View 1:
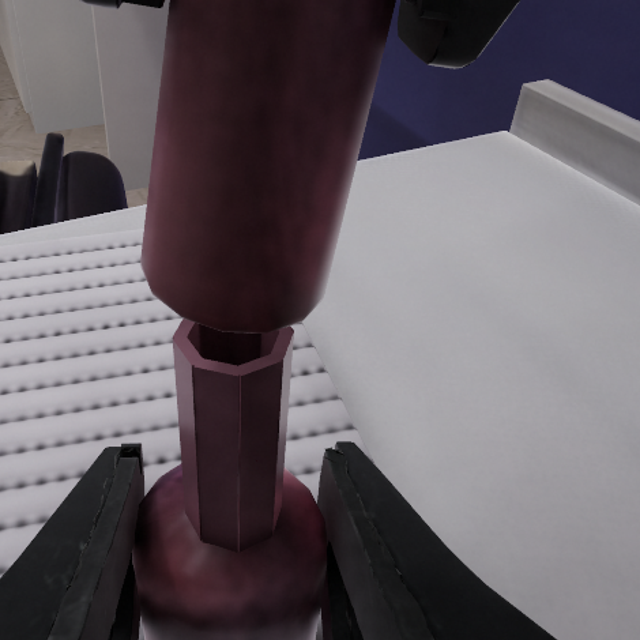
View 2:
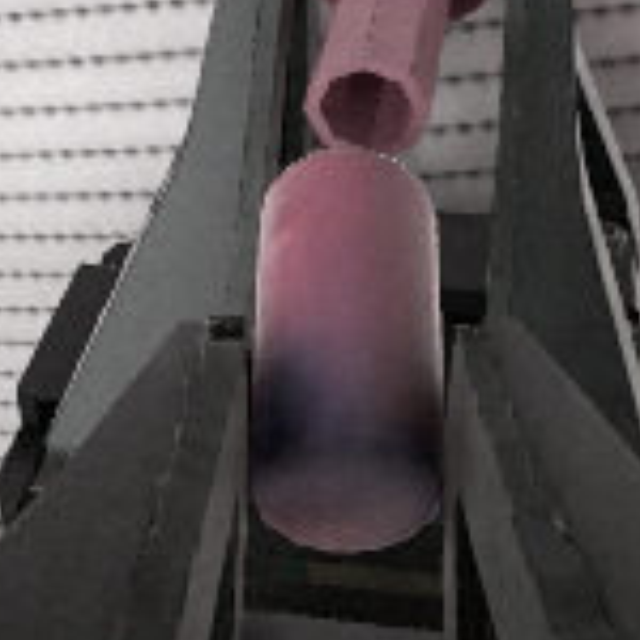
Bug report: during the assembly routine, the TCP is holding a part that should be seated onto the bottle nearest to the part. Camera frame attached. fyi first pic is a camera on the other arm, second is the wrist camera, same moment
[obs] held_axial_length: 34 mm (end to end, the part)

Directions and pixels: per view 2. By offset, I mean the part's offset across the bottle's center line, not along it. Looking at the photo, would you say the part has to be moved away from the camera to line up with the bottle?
No
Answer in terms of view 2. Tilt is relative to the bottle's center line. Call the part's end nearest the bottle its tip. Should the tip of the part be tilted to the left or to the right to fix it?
The tip should be tilted to the right.
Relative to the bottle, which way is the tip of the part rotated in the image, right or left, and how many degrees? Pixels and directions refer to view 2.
Left, 8 degrees
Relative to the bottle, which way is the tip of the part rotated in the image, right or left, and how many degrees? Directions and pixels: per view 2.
Left, 8 degrees
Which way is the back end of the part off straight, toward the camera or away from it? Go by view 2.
Toward the camera, by 3°.
